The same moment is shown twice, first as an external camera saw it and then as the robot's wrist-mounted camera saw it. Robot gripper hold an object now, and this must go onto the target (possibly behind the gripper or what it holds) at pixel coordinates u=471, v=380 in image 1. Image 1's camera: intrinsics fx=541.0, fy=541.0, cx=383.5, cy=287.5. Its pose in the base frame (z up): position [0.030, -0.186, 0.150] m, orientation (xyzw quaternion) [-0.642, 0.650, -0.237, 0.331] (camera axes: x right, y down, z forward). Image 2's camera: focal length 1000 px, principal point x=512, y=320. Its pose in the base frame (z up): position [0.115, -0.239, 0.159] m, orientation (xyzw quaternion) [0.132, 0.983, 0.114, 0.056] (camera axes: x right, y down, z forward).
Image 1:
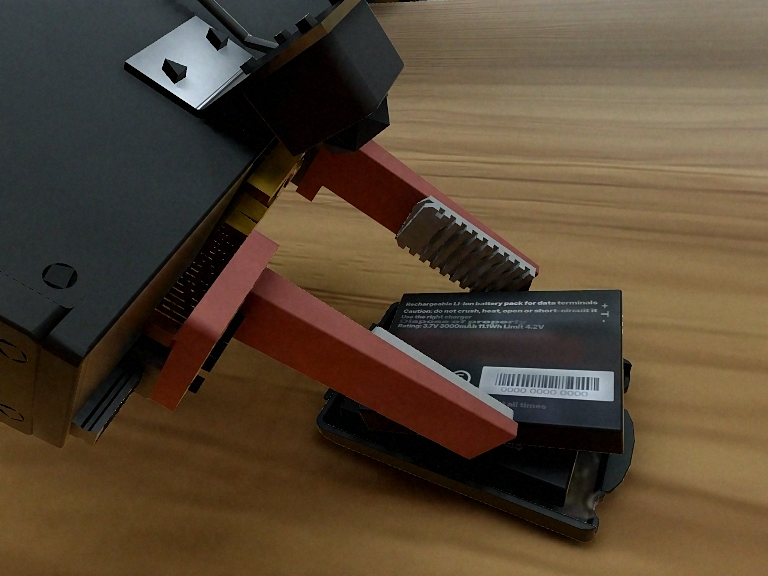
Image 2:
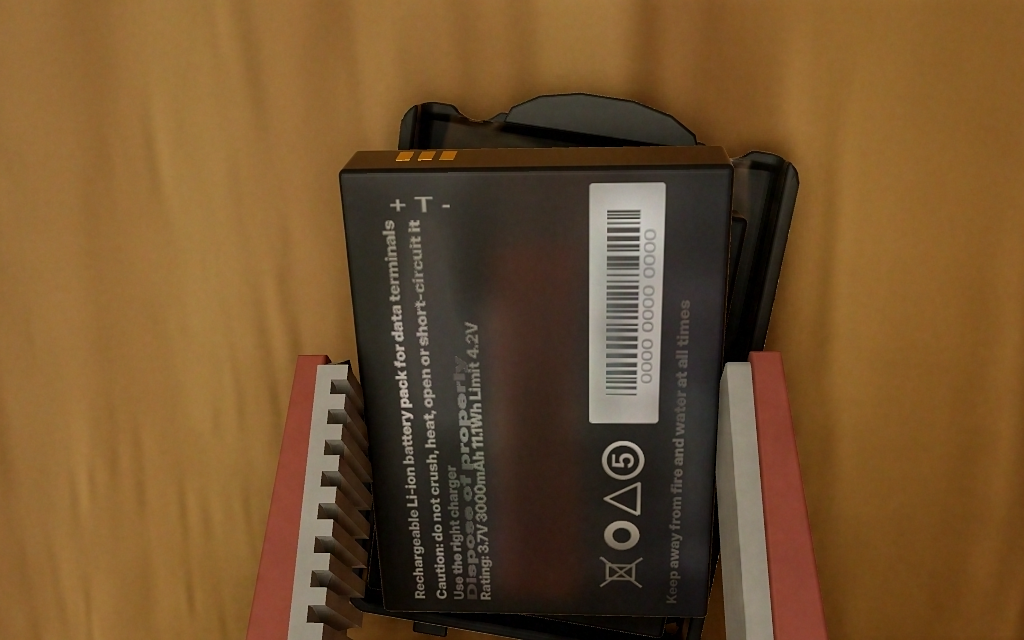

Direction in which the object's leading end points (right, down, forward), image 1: [0.30, 0.74, 0.61]
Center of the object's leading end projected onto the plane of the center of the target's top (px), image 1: x=496, y=384
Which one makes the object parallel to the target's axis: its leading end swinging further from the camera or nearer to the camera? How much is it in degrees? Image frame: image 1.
Further, 1°
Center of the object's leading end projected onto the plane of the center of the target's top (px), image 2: x=544, y=367
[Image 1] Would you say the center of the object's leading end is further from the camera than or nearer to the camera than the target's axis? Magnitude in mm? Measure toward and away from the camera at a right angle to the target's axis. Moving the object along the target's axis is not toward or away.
Nearer, 1.2 mm
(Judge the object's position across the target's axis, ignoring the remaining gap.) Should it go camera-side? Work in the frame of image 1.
No.
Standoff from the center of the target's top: 6.4 mm
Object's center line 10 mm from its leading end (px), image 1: x=491, y=349
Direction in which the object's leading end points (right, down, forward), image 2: [0.07, -0.41, 0.91]
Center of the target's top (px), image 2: x=545, y=416
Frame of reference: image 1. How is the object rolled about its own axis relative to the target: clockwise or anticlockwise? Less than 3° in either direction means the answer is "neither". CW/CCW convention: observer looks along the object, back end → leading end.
Anticlockwise
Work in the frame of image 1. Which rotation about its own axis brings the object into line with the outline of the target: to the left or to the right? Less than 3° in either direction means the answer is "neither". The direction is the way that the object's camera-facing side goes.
Left
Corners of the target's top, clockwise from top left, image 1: x=403, y=302, x=604, y=353, x=567, y=492, x=336, y=408
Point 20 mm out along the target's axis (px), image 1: x=470, y=337
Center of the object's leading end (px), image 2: x=542, y=380
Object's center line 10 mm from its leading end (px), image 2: x=539, y=414
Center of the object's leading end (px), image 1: x=497, y=371
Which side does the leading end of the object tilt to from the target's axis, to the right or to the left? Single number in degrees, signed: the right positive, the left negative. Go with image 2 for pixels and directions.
-2
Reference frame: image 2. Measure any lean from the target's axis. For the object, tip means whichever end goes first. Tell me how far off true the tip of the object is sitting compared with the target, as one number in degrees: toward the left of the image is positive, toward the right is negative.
2°
